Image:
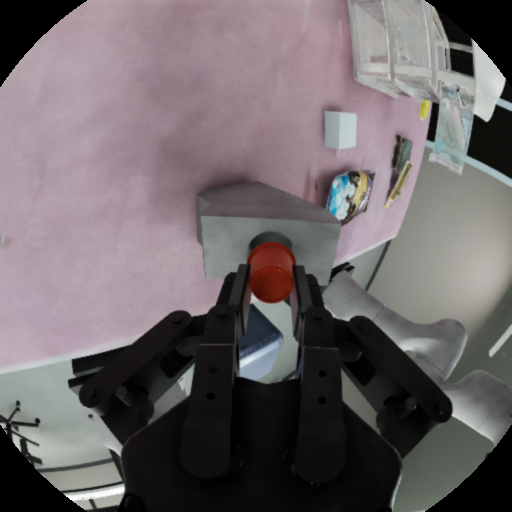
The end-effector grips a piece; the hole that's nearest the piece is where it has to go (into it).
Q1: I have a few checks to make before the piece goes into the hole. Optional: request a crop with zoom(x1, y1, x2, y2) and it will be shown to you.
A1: zoom(220, 200, 340, 320)
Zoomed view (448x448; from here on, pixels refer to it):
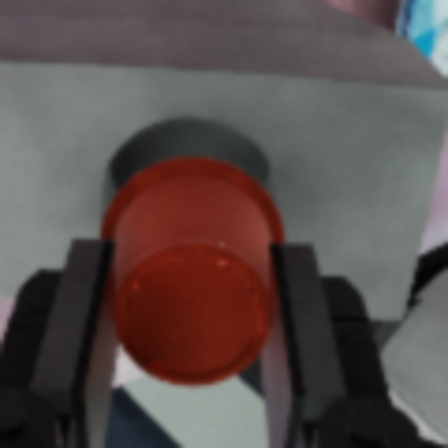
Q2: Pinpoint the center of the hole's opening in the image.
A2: x=189, y=200
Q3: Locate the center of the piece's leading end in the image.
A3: x=192, y=245
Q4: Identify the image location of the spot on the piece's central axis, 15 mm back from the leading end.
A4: x=192, y=279
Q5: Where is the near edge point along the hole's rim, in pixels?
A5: x=189, y=117
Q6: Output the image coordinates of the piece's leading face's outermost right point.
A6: x=284, y=245
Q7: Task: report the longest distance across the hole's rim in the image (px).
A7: 177
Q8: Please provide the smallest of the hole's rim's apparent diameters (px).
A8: 157
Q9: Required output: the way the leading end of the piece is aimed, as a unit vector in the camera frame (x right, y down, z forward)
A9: [0.07, -0.31, 0.95]
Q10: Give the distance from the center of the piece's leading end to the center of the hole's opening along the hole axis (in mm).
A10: 15.9
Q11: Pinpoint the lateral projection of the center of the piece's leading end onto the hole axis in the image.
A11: x=189, y=243
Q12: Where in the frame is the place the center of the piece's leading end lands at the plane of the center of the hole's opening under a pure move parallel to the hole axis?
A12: x=192, y=201
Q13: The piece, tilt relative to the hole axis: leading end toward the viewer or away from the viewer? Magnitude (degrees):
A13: 10.0° away
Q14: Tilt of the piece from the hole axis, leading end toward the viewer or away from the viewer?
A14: Away
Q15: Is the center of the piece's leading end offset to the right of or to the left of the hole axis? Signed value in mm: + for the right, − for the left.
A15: 0.5
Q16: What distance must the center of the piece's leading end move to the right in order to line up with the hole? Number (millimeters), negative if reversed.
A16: -0.5
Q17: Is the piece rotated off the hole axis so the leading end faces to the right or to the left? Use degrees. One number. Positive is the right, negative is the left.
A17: -0.2
